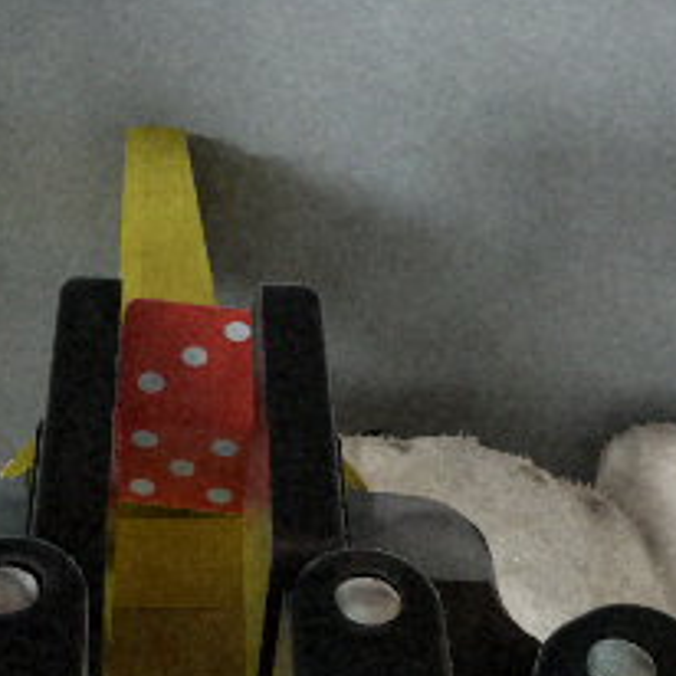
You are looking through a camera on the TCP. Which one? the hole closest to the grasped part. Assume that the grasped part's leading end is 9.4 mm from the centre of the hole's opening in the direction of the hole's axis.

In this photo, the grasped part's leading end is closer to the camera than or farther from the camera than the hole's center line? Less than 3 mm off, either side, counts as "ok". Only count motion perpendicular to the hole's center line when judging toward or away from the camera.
ok
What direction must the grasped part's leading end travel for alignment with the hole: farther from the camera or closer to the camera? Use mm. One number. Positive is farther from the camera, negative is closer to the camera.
-2
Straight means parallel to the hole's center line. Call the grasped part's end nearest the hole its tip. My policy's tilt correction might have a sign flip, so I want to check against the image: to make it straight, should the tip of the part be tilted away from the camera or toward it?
The tip should be tilted toward the camera.
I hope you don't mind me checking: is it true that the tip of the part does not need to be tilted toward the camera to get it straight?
No
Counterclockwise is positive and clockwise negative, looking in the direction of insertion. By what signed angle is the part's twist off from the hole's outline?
-9°
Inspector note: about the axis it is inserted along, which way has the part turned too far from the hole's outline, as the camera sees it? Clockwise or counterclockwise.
clockwise
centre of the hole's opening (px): (184, 530)
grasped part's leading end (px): (187, 452)
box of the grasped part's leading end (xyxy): [103, 387, 266, 522]
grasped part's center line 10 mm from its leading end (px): (192, 392)
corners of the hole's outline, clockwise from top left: (88, 462), (269, 460), (288, 604), (89, 607)
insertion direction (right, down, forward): [-0.05, 0.81, 0.59]
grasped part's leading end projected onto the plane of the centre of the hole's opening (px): (183, 514)
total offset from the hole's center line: 2 mm
